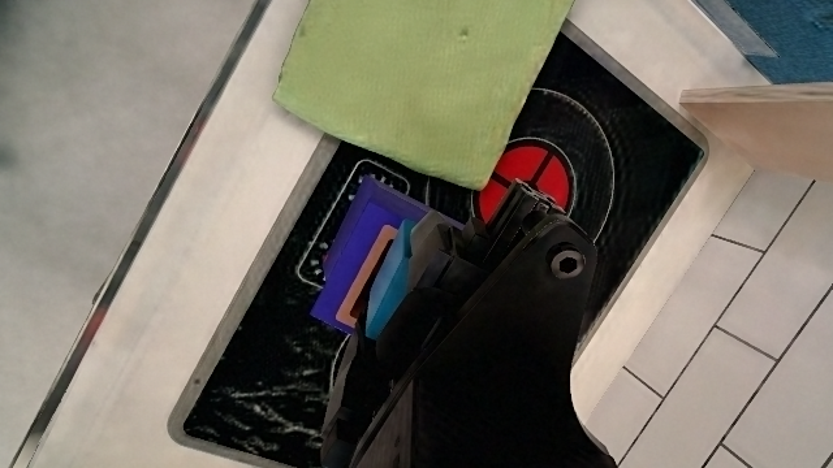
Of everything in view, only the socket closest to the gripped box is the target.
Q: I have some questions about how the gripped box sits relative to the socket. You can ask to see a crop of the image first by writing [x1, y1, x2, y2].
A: [310, 70, 590, 350]
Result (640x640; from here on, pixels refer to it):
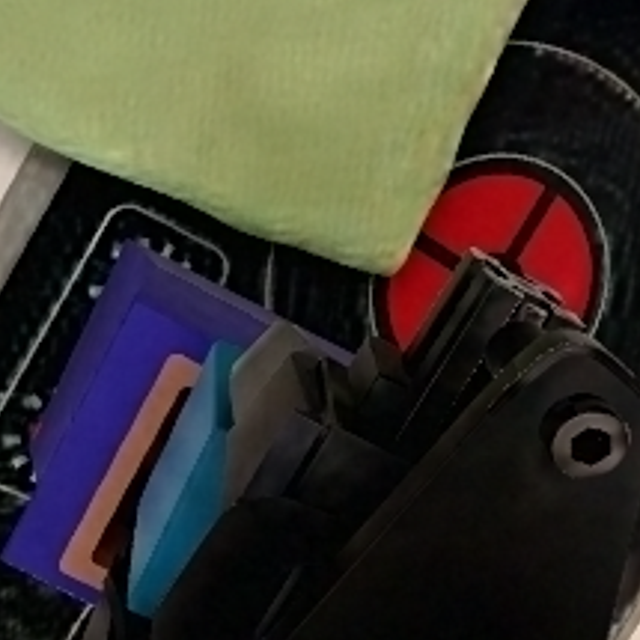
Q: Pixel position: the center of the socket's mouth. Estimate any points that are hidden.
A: [230, 523]
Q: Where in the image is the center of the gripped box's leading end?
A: [267, 457]
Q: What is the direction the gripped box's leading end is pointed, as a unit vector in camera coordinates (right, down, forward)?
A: [-0.03, -0.40, 0.92]
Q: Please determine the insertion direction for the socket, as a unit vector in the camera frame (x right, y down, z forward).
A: [0.04, -0.26, 0.96]
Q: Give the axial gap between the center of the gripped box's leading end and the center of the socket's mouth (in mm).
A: 5 mm
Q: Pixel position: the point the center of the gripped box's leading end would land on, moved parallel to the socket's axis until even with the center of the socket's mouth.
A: [268, 447]
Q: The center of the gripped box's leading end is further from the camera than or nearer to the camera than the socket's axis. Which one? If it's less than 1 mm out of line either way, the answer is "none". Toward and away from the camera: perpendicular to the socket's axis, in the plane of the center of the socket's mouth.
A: Nearer
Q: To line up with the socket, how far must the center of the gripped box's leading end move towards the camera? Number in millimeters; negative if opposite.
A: -13
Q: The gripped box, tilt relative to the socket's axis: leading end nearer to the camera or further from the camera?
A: Nearer
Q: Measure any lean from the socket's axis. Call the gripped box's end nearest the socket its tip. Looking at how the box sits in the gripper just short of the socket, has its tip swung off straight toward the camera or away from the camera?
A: Its tip has swung 8° toward the camera.
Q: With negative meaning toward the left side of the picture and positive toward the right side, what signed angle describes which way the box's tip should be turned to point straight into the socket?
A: +5°
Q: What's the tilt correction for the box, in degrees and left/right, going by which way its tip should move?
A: 5° right
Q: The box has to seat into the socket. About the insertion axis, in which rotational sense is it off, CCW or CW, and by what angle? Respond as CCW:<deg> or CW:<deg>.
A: CCW:4
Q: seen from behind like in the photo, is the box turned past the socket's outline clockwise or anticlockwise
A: anticlockwise
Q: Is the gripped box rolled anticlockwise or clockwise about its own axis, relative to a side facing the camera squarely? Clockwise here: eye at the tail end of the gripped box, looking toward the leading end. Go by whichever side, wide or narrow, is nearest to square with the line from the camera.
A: Clockwise
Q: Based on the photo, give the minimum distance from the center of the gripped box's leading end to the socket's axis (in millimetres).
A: 14 mm
